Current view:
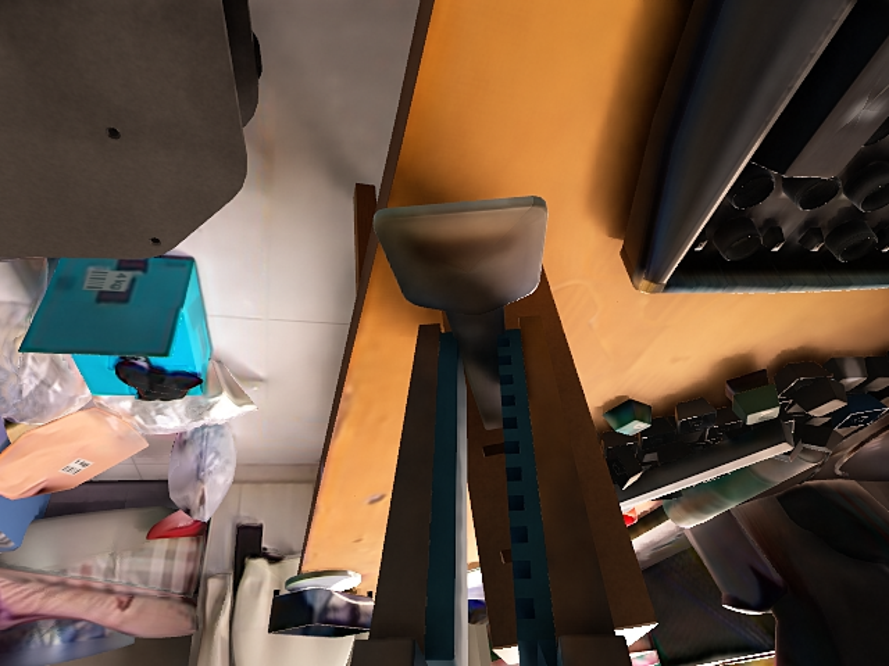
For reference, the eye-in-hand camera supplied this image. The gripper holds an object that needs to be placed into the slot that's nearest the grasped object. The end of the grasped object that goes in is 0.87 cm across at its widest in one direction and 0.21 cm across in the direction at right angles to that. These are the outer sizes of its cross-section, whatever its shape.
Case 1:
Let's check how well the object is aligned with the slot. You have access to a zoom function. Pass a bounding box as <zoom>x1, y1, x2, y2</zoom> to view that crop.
<zoom>410, 260, 620, 470</zoom>
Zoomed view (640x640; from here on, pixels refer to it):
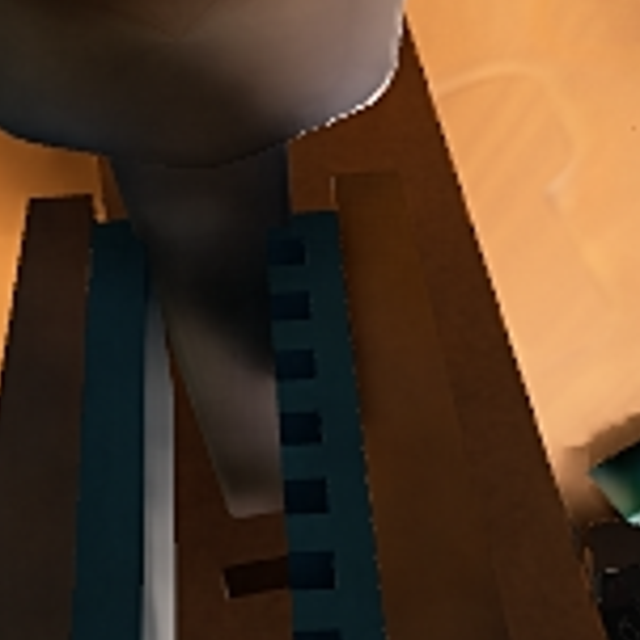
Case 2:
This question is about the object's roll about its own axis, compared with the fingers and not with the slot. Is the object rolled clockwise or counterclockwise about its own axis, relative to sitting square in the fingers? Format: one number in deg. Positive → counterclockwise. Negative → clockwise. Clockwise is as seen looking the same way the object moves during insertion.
0
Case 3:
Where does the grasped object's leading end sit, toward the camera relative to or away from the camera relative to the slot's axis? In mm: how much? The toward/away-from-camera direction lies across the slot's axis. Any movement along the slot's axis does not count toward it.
toward, 2.6 mm
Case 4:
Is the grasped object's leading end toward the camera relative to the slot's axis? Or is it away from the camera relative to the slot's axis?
toward
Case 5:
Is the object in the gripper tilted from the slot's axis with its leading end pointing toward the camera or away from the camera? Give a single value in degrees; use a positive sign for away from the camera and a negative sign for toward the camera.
-3
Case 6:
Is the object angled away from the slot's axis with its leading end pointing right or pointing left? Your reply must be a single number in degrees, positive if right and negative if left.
-1
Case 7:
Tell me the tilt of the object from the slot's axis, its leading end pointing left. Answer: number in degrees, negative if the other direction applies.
1
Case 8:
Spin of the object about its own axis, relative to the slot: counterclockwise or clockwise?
clockwise
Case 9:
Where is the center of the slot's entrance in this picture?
[280, 572]
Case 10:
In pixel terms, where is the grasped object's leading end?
[266, 505]
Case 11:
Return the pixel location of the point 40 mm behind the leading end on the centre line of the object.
[204, 138]
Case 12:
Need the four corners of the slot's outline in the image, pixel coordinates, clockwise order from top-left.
[219, 567], [334, 546], [341, 578], [225, 599]
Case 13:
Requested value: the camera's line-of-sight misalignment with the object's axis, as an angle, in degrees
28°
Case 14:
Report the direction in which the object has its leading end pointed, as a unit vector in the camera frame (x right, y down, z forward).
[0.16, 0.61, 0.78]
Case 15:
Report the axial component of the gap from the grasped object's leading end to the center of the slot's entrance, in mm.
18.3 mm
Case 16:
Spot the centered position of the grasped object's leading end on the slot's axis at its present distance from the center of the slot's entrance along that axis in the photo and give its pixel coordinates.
[260, 472]
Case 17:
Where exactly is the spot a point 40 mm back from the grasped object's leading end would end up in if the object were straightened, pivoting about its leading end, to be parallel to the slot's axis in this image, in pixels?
[199, 167]
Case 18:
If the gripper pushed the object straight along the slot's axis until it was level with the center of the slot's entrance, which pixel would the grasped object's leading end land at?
[285, 603]
